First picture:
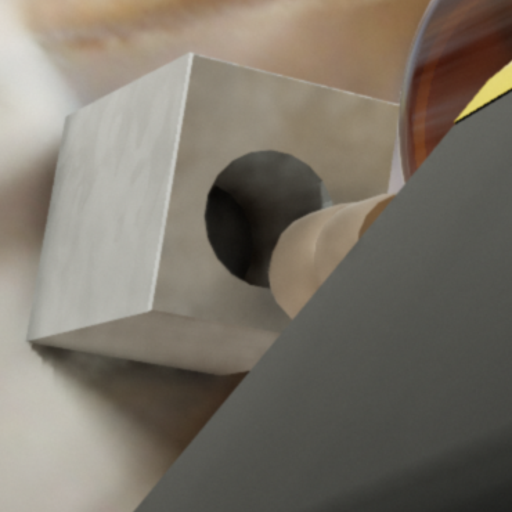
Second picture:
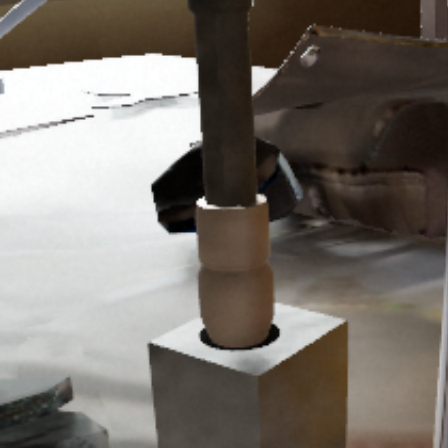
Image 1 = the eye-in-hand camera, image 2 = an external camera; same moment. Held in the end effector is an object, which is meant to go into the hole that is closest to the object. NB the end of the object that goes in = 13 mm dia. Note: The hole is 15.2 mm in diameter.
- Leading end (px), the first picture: (307,277)
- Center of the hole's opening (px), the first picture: (270,219)
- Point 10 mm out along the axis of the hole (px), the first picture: (307,207)
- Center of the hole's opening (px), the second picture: (239,333)
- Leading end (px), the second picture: (238,341)
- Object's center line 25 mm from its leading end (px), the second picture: (231,204)
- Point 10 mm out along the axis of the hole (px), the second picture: (237,283)
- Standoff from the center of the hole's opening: 1.7 mm
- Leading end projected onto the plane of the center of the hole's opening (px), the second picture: (239,350)
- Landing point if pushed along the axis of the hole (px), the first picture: (301,278)
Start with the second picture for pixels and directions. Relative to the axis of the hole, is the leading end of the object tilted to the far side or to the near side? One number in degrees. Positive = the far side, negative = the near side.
0
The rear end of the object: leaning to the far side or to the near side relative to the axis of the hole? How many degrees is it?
0°
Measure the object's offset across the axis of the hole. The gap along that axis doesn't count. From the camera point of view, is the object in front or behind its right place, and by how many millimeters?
In front, 7.4 mm
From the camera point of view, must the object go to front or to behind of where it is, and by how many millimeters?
To behind, 7.4 mm
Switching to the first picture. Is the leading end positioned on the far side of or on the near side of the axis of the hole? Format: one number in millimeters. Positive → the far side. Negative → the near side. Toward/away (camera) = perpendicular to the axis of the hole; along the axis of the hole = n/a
+1.6
